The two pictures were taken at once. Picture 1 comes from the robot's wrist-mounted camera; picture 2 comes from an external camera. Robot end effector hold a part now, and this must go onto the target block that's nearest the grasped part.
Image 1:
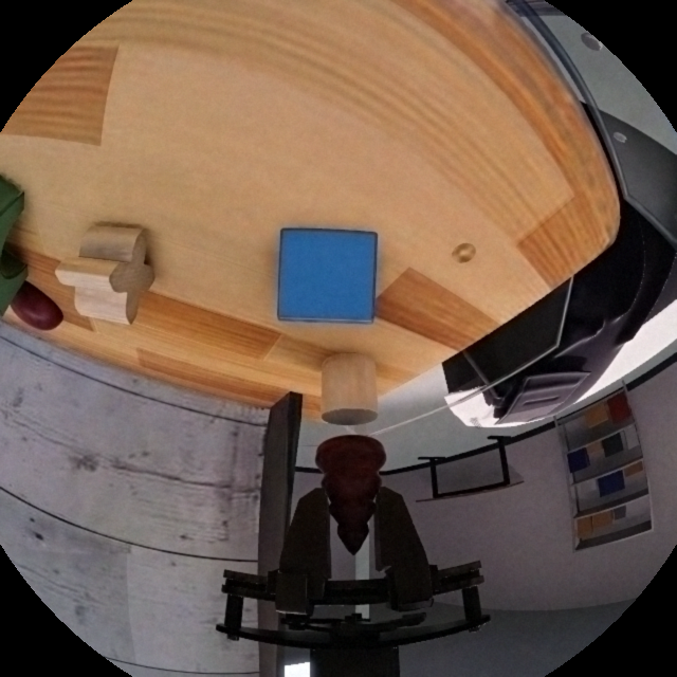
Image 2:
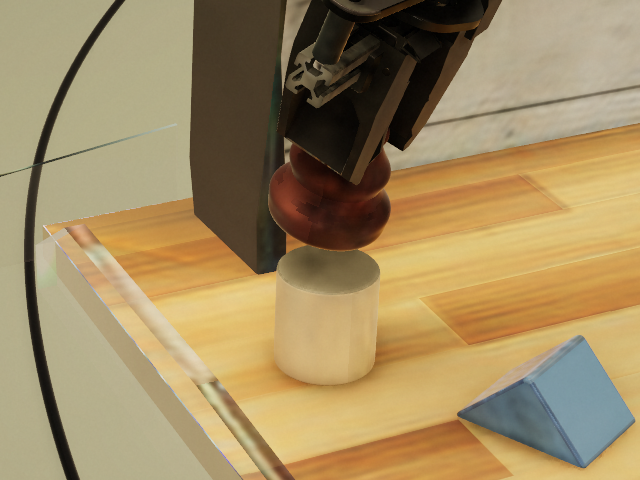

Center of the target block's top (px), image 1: [349, 418]
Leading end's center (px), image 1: [350, 445]
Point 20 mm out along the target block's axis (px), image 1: [350, 458]
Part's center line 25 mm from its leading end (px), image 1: [351, 495]
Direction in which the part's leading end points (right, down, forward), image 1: [-0.01, -0.69, 0.73]
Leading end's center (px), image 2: [323, 221]
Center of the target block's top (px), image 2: [328, 267]
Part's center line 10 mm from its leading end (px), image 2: [332, 191]
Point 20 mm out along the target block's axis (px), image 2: [331, 202]
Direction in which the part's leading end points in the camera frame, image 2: [-0.23, 0.79, 0.57]
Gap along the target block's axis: 13.5 mm
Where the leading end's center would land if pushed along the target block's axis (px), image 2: [321, 264]
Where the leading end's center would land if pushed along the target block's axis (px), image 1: [349, 419]
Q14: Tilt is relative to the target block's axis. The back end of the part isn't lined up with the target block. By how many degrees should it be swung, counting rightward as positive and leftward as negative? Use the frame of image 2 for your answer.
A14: -11°
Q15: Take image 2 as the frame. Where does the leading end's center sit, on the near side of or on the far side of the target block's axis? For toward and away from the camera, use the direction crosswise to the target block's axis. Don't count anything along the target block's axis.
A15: Far side
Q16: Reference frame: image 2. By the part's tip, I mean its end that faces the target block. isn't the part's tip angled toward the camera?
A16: no
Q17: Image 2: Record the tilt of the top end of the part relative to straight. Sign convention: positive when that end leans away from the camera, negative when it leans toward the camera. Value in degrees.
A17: -7°
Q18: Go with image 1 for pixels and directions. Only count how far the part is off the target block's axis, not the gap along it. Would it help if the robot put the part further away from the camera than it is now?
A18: No
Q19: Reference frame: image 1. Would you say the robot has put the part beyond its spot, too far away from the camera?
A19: Yes
